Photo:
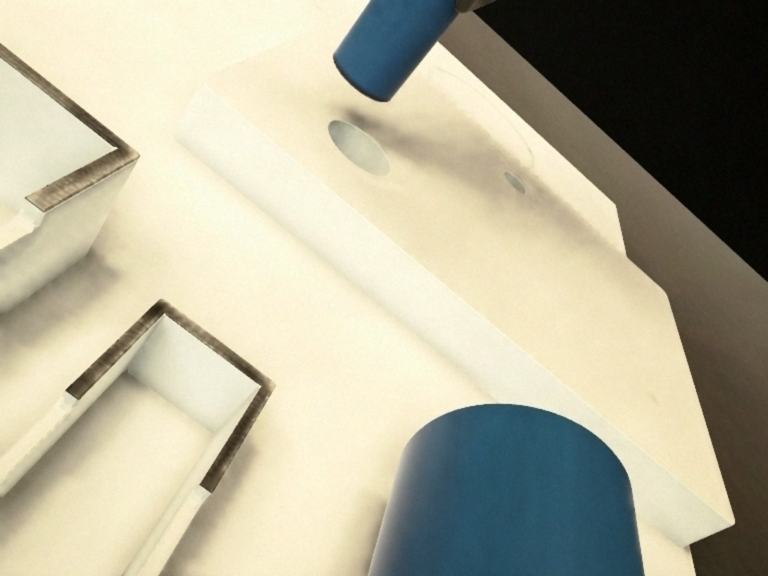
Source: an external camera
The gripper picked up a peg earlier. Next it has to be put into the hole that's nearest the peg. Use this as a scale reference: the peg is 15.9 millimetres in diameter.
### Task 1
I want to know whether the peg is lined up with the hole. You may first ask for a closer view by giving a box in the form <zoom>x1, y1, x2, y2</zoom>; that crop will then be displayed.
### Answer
<zoom>230, 0, 500, 270</zoom>
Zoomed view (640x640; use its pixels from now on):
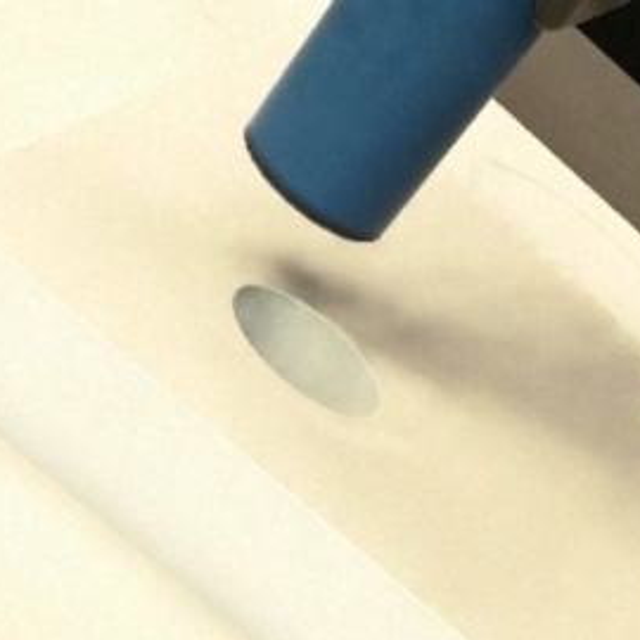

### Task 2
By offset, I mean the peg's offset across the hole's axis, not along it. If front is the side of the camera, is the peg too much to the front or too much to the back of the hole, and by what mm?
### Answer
Too much to the back, 4.2 mm.

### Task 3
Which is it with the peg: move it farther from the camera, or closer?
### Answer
Move it closer to the camera, 4.2 mm.

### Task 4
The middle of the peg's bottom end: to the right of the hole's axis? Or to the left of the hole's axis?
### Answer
Left

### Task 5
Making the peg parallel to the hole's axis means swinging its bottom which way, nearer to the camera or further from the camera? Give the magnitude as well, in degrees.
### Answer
Nearer, 1 degree
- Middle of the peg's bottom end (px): (311, 185)
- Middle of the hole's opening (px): (309, 349)
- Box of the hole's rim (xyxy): [234, 284, 380, 414]
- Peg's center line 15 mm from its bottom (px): (410, 52)
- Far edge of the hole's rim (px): (328, 319)
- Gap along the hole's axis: 11.0 mm
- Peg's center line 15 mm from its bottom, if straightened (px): (411, 51)
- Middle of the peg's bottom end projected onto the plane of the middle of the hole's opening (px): (245, 273)
